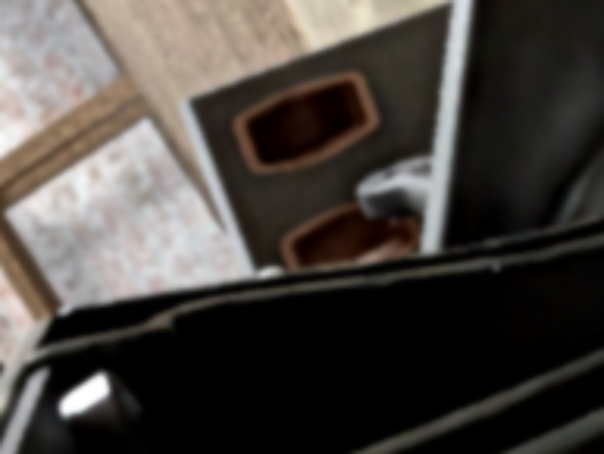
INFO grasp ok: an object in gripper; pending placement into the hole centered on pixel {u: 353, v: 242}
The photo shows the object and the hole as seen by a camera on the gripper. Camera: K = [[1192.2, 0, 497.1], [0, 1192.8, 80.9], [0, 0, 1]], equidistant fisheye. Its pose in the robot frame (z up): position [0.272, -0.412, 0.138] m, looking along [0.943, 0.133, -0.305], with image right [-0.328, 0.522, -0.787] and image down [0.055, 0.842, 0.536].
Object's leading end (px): (393, 182)
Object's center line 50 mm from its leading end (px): (493, 199)
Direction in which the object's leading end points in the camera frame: [-0.38, 0.03, 0.92]
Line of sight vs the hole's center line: 13°
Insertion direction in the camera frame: [-0.33, 0.05, 0.94]

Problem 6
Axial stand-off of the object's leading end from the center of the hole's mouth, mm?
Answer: Can't tell exactly from nearly end-on: probably 4 to 29 mm. A side view would help.
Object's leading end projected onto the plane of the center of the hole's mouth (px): (379, 181)
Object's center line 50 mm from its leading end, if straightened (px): (475, 191)

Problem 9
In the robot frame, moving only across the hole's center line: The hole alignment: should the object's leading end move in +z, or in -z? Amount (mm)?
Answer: +z, 11 mm

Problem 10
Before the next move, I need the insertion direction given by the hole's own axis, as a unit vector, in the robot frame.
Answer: [1.00, 0.00, 0.00]

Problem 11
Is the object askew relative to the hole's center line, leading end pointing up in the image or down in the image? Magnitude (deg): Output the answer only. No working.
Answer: Up, 1°

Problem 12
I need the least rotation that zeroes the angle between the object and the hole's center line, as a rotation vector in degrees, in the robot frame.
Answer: [0, 2, 3]

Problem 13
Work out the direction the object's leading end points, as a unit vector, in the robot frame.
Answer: [1.00, -0.05, 0.04]

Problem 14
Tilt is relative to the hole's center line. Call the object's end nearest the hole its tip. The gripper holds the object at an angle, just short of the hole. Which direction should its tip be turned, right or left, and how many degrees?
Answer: Right, 3 degrees

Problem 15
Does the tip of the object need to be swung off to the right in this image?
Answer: Yes.

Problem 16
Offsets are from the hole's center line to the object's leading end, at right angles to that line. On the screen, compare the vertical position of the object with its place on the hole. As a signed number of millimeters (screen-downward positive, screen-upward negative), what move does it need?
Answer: +12 mm
